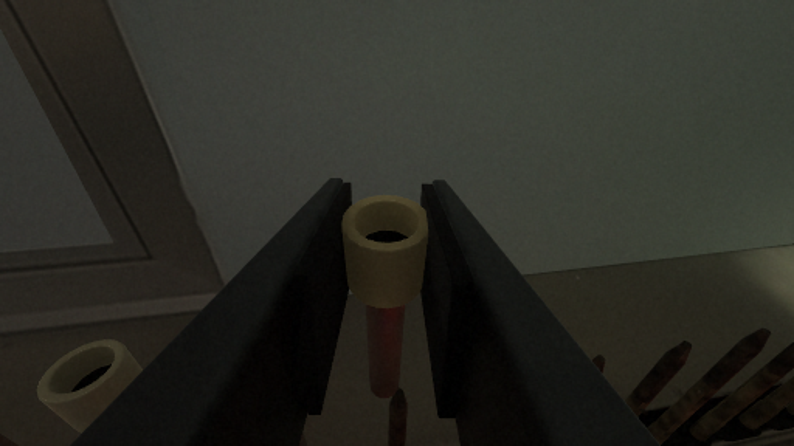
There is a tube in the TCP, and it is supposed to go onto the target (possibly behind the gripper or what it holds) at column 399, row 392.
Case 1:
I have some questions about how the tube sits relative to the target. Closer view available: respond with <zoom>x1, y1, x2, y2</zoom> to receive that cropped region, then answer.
<zoom>320, 286, 480, 446</zoom>
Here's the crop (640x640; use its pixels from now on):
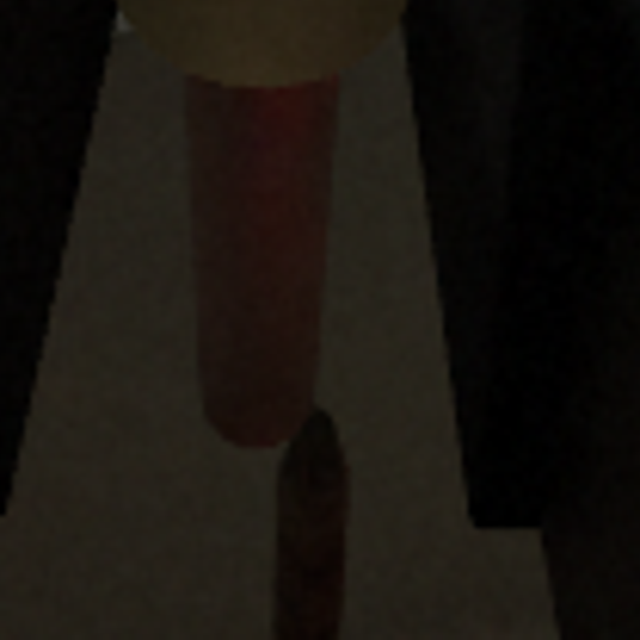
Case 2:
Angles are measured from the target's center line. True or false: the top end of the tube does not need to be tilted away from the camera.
False
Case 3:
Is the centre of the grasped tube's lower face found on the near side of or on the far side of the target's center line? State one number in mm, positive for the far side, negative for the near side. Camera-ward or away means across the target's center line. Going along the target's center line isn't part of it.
-3.7
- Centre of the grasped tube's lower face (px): (258, 387)
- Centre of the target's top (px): (315, 424)
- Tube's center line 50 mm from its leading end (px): (261, 96)
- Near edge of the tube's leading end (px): (255, 450)
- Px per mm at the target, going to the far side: 9.0
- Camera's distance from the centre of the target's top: 16.0 cm
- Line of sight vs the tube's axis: 24°
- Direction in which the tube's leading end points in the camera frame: [-0.03, 0.77, 0.63]
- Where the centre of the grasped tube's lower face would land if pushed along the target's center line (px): (258, 457)
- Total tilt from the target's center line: 5°
